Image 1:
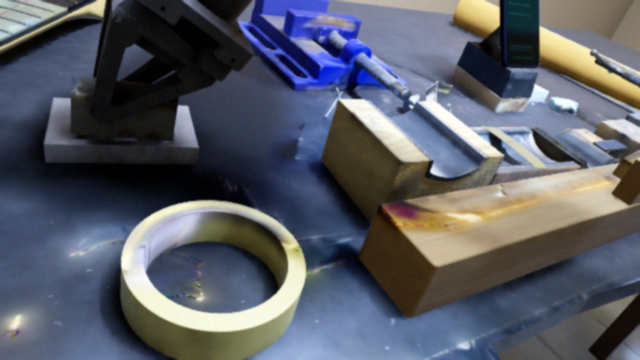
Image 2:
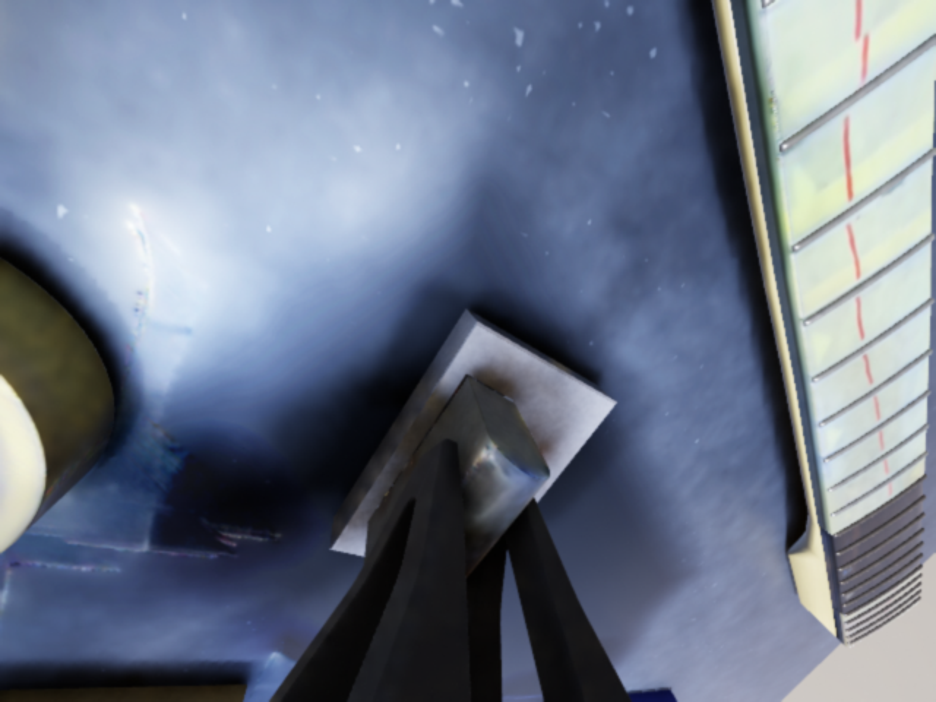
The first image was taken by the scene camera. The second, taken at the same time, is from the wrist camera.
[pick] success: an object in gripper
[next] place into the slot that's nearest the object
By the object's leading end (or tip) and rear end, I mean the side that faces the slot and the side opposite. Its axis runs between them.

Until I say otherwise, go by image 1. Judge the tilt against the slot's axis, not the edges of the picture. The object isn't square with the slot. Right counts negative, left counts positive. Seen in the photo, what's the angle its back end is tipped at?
-3°
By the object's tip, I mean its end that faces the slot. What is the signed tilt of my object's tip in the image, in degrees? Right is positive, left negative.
-3°
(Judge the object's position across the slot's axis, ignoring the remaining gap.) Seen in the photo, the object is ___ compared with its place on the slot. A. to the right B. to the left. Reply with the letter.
B
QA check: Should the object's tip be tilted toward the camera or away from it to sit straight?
The tip should be tilted 3° toward the camera.
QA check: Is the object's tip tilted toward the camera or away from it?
The tip is tilted 3° away from the camera.
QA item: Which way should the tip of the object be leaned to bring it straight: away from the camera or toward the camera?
The tip should be leaned 3° toward the camera.
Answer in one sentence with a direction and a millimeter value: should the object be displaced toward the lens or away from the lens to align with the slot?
It should be displaced 1.7 mm away from the lens.
